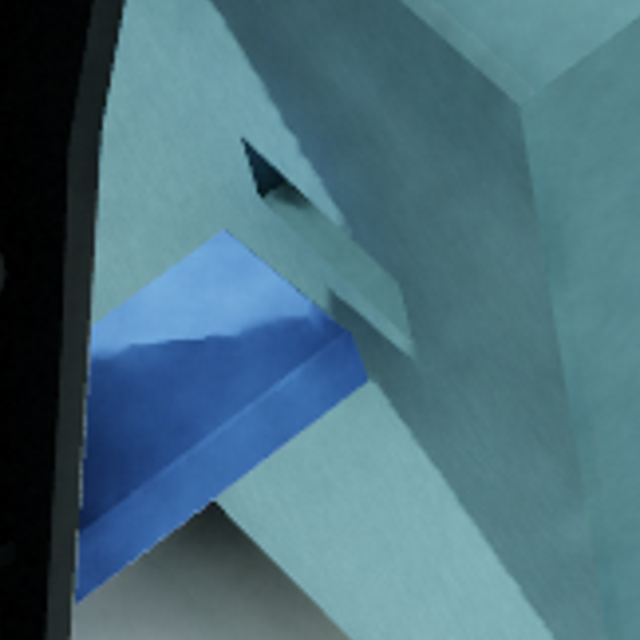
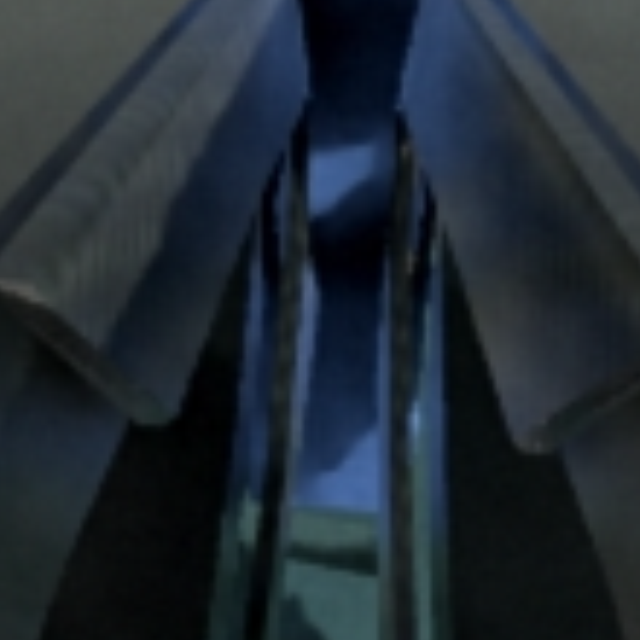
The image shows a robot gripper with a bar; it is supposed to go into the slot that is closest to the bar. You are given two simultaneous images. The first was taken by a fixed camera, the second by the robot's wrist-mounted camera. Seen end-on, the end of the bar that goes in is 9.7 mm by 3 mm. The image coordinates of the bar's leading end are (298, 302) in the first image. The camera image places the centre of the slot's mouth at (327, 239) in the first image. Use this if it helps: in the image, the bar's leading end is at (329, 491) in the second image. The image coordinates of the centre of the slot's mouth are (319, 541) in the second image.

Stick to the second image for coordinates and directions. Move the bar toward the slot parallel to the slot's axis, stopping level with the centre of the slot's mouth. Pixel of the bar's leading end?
(328, 514)
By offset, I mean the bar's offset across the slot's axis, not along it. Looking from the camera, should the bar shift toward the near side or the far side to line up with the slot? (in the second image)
Near side
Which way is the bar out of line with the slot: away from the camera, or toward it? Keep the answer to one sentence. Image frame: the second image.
It is out of line away from the camera.
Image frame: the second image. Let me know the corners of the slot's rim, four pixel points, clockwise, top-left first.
(242, 502), (411, 534), (399, 581), (225, 547)
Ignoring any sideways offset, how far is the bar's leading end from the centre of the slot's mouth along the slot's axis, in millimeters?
2.0 mm
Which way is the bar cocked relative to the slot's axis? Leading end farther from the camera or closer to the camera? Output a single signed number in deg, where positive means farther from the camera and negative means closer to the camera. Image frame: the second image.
0.9
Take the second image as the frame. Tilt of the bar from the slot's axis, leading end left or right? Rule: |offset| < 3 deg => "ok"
ok
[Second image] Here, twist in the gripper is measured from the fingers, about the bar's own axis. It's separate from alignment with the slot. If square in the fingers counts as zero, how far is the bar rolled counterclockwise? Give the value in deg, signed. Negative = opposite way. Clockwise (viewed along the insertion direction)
-0.3
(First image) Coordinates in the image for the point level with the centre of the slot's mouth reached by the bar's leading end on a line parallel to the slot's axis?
(336, 274)
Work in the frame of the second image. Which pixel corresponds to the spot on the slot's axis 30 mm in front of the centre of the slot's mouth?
(346, 128)
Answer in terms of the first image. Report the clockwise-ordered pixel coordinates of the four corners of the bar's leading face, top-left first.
(224, 226), (354, 327), (373, 381), (245, 279)
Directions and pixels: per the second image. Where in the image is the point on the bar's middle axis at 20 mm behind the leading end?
(343, 233)
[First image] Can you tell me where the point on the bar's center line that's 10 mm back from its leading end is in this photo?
(111, 441)
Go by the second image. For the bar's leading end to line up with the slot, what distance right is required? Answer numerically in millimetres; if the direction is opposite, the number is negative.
-0.4
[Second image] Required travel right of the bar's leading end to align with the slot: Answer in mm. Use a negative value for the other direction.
-0.4
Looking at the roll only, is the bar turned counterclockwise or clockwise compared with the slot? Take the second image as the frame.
Counterclockwise
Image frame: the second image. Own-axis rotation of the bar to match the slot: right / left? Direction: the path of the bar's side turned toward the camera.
Left
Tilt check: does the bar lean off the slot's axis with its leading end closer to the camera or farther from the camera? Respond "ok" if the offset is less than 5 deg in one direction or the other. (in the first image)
ok
